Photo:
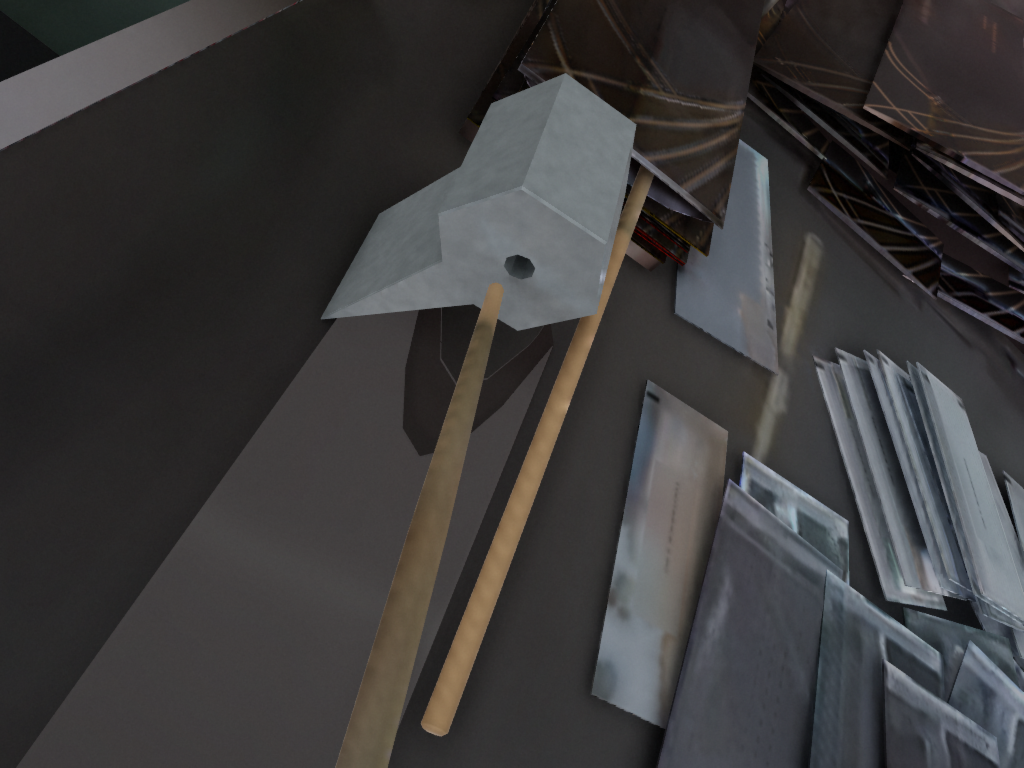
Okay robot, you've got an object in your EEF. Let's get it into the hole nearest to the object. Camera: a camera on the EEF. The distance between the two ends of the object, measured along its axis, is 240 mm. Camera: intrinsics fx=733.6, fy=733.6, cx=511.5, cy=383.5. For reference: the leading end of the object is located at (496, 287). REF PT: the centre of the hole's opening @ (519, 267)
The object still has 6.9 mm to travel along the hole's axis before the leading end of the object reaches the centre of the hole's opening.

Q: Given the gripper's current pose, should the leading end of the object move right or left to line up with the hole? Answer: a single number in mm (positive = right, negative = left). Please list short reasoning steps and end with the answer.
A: Leading end at (496, 287), hole at (519, 267)
Gap along the axis ≈ 6.9 mm
Pushed straight in, it lands at (505, 263)
Its miss has a component of 14.5 px left
Scale that way ≈ 5.1 px/mm
Offset = 14.5 / 5.1 = 2.8 mm
=> 2.8
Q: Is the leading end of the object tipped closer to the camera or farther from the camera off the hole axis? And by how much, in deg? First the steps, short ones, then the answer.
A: Leading end at (496, 287)
50 mm back along its center line: (443, 476)
If it were straight, that would be at (412, 513)
The difference has a component of 36.6 px closer to the camera
At about 3.21 px/mm, that's 36.6 / 3.21 = 11.4 mm
Its back end leans asin(11.4 / 50) = 13° that way, so its leading end points farther from the camera
=> 13° farther
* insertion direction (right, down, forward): [0.24, -0.76, 0.61]
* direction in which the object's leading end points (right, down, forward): [0.13, -0.63, 0.77]
